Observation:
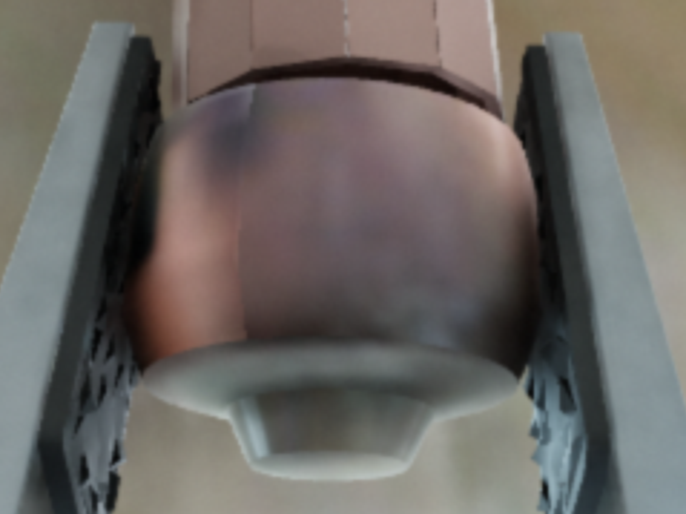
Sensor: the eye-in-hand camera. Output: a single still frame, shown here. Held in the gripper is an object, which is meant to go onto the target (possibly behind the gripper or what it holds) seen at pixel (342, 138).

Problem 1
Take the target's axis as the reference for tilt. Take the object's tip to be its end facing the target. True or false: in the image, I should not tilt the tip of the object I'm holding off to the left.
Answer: False
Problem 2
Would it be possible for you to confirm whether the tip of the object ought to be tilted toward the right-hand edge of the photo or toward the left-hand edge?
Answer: It ought to be tilted toward the left-hand edge.
